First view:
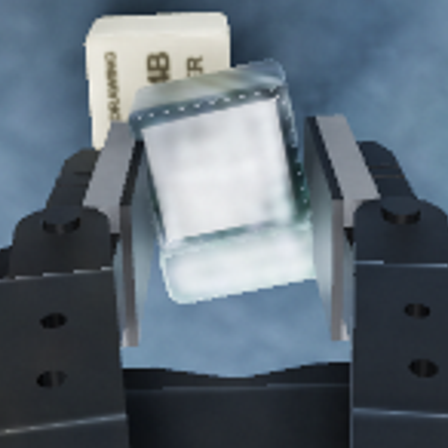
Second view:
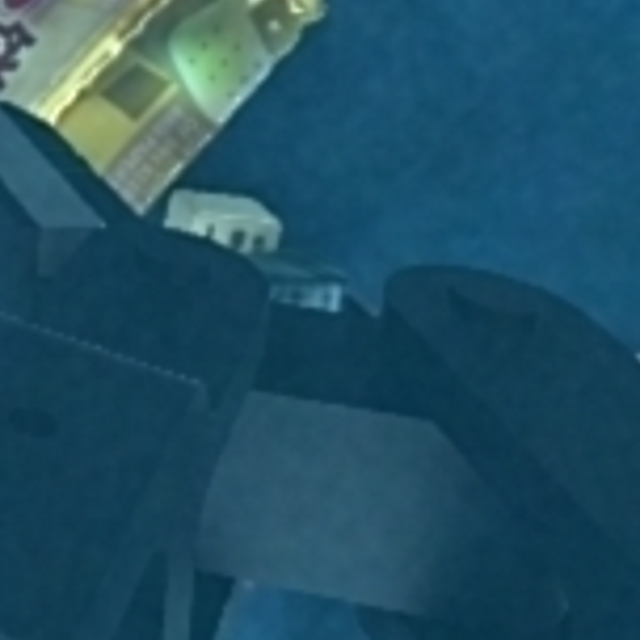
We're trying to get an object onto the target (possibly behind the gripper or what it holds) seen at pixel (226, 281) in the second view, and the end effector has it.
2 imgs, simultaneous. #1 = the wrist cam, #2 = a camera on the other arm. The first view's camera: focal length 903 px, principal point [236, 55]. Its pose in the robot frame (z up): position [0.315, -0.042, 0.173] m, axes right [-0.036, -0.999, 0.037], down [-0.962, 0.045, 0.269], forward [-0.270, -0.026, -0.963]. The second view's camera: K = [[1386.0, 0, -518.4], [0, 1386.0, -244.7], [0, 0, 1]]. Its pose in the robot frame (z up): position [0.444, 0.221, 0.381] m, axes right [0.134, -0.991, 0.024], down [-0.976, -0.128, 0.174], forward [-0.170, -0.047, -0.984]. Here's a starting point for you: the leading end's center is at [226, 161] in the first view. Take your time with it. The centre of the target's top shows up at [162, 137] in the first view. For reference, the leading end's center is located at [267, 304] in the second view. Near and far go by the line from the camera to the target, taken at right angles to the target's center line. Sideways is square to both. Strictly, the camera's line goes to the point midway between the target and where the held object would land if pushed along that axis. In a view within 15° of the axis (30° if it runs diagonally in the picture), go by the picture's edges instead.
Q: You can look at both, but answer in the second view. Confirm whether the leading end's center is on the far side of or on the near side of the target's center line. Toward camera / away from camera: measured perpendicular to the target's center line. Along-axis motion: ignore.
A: Far side

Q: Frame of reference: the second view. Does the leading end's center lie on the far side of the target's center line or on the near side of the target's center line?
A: Far side

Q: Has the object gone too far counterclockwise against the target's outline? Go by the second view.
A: Yes

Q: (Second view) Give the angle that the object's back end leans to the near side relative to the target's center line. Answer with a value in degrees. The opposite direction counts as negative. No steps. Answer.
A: 1
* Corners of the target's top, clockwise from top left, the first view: [84, 37], [227, 30], [235, 232], [101, 238]
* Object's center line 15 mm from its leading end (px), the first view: [227, 196]
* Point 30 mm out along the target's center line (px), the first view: [154, 208]
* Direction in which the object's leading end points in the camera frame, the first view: [-0.02, -0.27, 0.96]
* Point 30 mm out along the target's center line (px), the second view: [288, 342]
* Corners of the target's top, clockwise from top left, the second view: [199, 214], [285, 224], [253, 347], [169, 338]
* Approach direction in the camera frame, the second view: [-0.02, -0.17, 0.98]
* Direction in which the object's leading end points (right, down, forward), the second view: [-0.01, -0.18, 0.98]
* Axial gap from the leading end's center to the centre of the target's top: 2.7 mm
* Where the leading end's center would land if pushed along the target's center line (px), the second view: [261, 299]
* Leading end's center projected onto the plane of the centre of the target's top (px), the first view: [226, 156]

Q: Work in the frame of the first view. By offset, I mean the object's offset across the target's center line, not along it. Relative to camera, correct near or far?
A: Near

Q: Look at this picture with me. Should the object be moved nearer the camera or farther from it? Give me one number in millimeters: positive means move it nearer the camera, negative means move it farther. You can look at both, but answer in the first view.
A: +3.4 mm

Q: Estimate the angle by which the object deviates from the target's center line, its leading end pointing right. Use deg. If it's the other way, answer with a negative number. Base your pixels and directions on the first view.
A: 1
